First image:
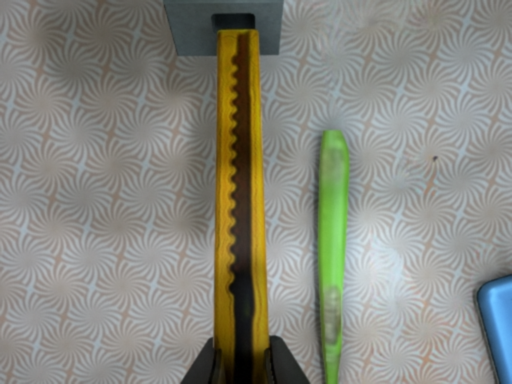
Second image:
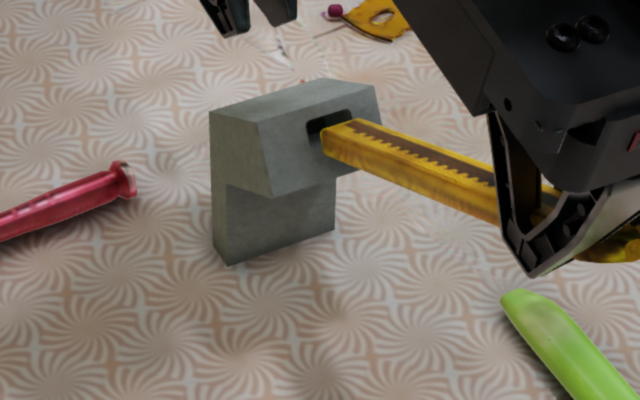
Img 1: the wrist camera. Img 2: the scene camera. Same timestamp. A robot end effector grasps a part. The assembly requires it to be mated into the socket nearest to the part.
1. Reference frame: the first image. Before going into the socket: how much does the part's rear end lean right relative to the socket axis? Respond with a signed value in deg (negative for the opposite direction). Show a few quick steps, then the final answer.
Leading end at (238, 36)
50 mm back along its center line: (239, 172)
If it were straight, that would be at (237, 166)
The difference has a component of 1.7 px right
At about 3.46 px/mm, that's 1.7 / 3.46 = 0.5 mm
Its rear end leans asin(0.5 / 50) = 1° that way, so its leading end points left
So: 1

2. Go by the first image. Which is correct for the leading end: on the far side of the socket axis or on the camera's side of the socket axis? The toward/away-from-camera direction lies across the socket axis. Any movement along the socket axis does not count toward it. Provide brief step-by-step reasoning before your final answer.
The first image: leading end at (238, 36), socket at (233, 24)
The second image: leading end at (341, 135), socket at (330, 129)
Let g be the gap along the axis, d the offset away from the first image's camera, and s the offset to the right in the first image
s ≈ 1.6 mm
In the first image it looks 3.5 mm out along the axis: 0.65 g + 0.76 d - 0.01 s = 3.5
In the second image it looks 1.2 mm across the axis (down is positive): 0.91 d - 0.41 s = 1.2
Solving: g = 3.0 mm, d = 2.0 mm
So: Far side

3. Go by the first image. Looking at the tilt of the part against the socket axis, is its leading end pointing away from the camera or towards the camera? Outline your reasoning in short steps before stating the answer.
If it were straight, the part would be seen about 42° from end-on
It's seen about 47° from end-on
Its rear end leans 47 - 42 = 5° away from the camera, so its leading end points towards the camera
So: Towards

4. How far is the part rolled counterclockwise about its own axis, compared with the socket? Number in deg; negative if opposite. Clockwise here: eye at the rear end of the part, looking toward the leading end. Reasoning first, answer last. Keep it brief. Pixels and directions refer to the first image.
Across its leading end, its midline runs from (217, 36) to (258, 35)
Matched to the socket, that would run from (217, 36) to (258, 35)
So it's rolled about 0°
So: 0
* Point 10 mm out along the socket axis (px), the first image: (233, 46)
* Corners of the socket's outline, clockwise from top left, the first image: (210, 13), (255, 13), (255, 34), (213, 34)
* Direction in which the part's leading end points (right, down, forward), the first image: [-0.02, -0.95, 0.31]
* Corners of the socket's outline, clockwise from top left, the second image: (304, 121), (350, 107), (356, 136), (311, 150)
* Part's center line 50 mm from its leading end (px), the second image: (431, 170)
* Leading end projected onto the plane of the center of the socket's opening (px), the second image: (336, 134)
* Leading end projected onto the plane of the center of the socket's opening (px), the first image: (238, 29)

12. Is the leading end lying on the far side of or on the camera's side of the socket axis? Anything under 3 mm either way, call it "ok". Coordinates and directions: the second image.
ok

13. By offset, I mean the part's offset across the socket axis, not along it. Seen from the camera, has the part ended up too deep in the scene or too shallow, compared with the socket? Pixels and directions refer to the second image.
Too deep
